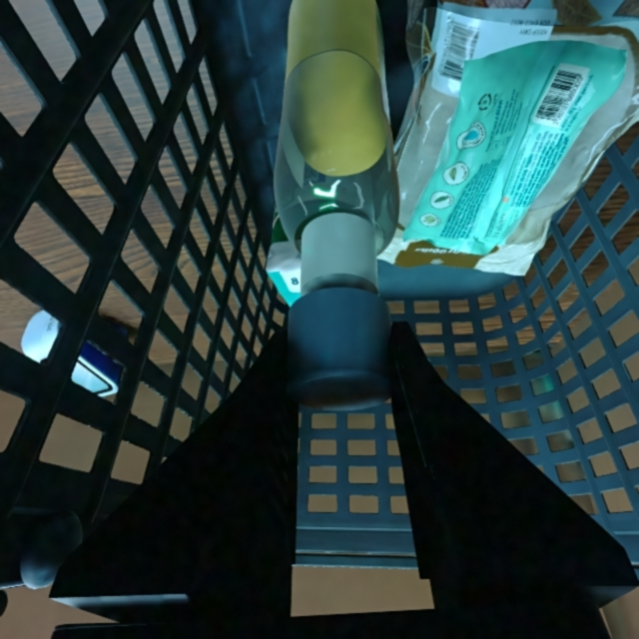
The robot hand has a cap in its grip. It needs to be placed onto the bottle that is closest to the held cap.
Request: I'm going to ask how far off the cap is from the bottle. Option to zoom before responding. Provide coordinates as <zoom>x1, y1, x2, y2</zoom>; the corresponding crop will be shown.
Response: <zoom>230, 240, 420, 430</zoom>
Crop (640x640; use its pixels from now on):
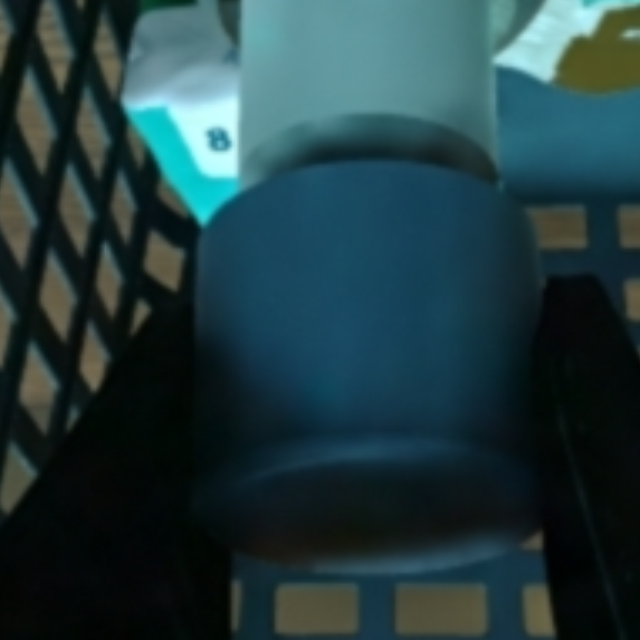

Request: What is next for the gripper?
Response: Shift the cap 3.2 mm to the far side. Then slide it straight on.

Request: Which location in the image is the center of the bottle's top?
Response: (367,197)

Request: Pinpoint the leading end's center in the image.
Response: (367,256)

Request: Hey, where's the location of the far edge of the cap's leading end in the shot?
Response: (367,334)

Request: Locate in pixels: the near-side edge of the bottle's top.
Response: (367,120)

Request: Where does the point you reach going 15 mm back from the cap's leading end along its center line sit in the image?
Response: (370,401)

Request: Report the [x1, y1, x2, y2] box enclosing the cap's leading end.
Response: [198, 159, 538, 334]

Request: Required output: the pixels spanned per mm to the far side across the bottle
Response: 5.3

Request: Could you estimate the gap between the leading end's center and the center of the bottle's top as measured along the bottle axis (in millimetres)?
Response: 8.6

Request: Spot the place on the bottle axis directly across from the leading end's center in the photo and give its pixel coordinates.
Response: (368,272)

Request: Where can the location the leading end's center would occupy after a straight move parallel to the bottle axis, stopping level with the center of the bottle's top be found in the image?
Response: (366,179)
